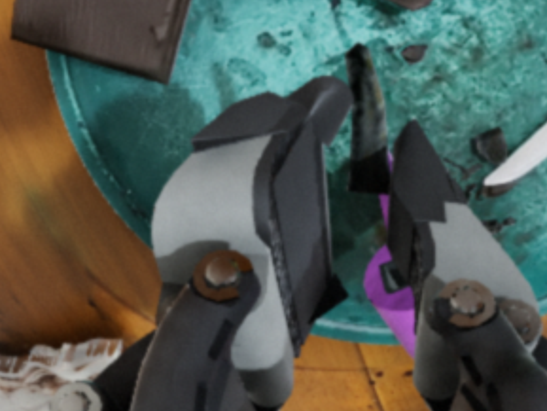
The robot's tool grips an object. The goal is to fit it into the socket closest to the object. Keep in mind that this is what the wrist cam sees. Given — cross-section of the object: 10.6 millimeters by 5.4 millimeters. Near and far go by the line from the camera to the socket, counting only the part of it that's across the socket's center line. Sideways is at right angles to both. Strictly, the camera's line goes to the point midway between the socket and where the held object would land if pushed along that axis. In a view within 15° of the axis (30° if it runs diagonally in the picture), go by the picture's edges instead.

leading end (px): [369, 189]
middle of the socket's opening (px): [412, 267]
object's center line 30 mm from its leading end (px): [362, 85]
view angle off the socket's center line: 45°
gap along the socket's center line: 30 mm
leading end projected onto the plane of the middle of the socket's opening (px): [413, 266]
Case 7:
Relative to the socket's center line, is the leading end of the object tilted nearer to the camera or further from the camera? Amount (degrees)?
further, 11°
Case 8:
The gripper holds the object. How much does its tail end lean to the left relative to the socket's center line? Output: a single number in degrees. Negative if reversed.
-18
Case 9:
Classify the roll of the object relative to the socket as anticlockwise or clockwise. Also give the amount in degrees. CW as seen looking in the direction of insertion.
clockwise, 16°
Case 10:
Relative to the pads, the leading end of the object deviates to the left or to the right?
right
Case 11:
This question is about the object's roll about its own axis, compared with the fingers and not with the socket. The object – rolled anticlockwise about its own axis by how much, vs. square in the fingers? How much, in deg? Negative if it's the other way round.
-6
